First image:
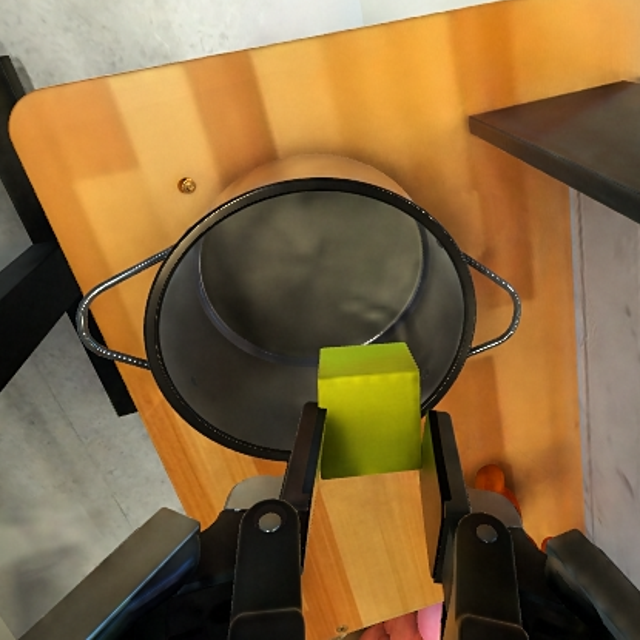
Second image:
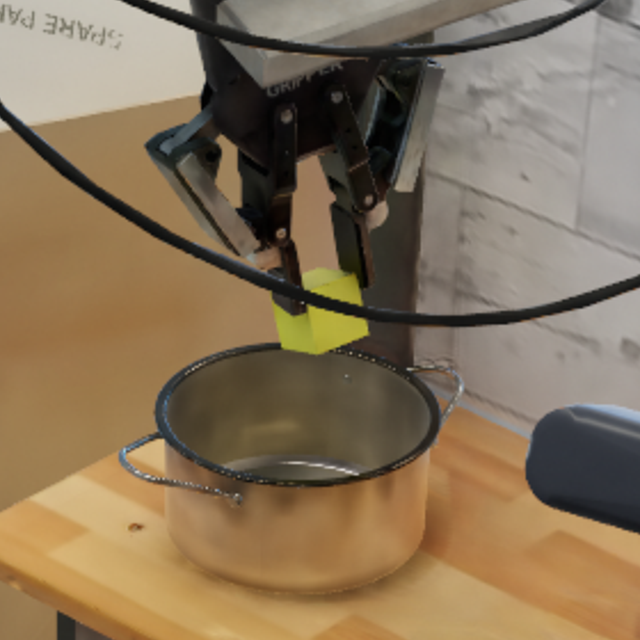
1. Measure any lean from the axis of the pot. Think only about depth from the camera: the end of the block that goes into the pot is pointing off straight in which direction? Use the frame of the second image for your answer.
Toward the camera

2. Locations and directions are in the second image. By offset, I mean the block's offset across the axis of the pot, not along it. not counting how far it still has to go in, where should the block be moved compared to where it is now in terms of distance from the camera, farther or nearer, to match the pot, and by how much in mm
nearer, 7.8 mm

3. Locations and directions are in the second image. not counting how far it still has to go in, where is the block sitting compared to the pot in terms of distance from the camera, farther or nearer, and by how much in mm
farther, 7.8 mm

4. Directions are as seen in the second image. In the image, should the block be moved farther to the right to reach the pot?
No

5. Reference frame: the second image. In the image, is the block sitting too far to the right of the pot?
Yes

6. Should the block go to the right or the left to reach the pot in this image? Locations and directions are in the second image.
The left

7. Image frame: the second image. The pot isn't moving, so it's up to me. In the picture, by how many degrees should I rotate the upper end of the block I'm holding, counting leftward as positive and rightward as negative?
-13.7°
